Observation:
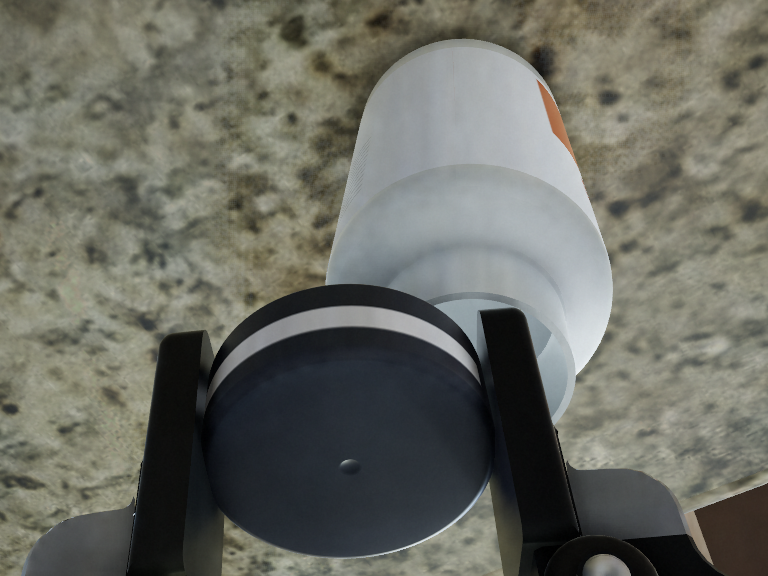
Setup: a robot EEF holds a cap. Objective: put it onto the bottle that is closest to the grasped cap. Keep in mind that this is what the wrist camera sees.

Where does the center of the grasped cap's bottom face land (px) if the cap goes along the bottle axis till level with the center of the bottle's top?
(351, 363)
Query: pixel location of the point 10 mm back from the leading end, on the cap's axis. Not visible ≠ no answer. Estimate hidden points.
(348, 443)
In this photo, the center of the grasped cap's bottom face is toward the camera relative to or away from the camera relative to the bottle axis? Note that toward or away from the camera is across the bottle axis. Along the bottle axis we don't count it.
Toward
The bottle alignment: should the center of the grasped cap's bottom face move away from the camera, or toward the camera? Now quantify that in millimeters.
2.0 mm away
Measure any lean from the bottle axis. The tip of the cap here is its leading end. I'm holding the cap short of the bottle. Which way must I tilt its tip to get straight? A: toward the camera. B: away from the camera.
B
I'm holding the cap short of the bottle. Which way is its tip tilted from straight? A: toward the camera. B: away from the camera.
A
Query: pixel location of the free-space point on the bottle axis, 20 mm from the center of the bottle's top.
(475, 470)
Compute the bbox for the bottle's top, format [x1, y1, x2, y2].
[368, 292, 574, 457]
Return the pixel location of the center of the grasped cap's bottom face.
(346, 393)
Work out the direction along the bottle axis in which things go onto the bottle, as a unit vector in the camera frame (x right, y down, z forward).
[0.06, -0.51, 0.86]
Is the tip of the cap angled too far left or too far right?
Too far left
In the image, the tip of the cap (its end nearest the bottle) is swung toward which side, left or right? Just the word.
left
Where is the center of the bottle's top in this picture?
(471, 380)
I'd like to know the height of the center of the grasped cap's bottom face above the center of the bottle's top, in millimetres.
7.5
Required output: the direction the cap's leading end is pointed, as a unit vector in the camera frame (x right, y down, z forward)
[-0.06, -0.58, 0.82]
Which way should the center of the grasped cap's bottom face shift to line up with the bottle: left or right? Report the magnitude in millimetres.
18.4 mm right
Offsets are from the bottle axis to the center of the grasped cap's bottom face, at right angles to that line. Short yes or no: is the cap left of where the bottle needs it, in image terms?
Yes
